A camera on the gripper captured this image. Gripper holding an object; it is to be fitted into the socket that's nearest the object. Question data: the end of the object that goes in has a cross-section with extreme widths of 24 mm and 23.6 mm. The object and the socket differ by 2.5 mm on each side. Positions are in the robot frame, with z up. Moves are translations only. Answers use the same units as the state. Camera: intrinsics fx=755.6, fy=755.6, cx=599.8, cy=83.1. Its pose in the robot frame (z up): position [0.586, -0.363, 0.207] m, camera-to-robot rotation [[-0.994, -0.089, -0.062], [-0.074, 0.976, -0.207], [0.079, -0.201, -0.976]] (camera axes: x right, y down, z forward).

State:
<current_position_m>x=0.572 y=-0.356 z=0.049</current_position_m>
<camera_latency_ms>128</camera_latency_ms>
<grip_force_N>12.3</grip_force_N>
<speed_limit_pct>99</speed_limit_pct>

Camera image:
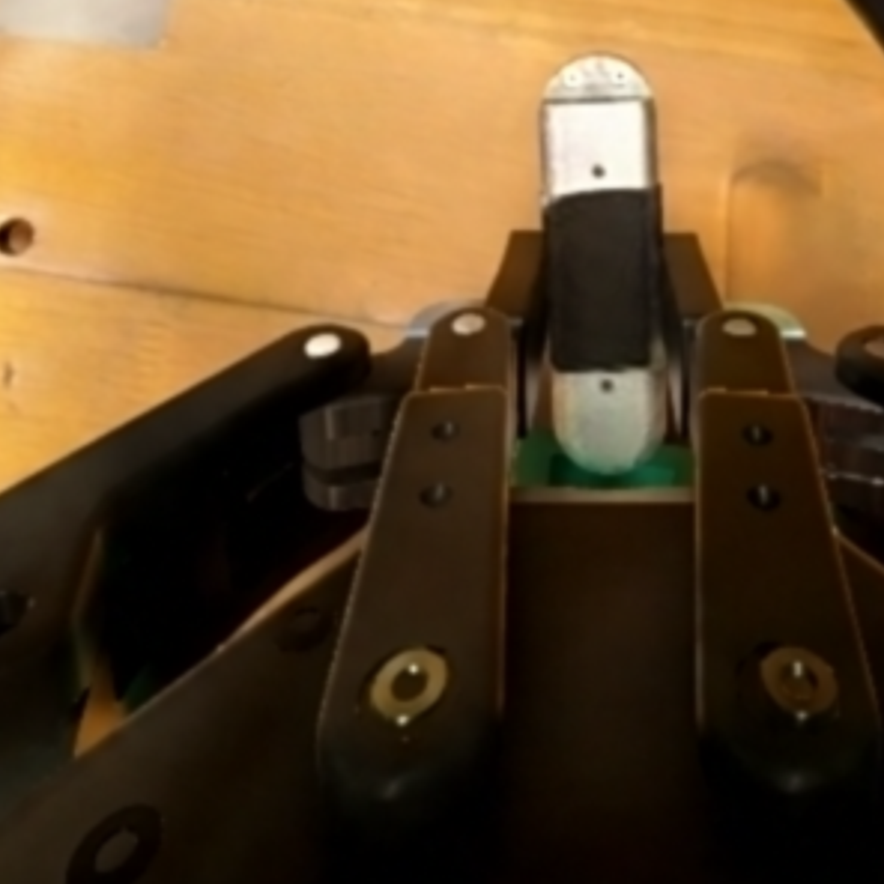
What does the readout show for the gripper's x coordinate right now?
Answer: 0.572
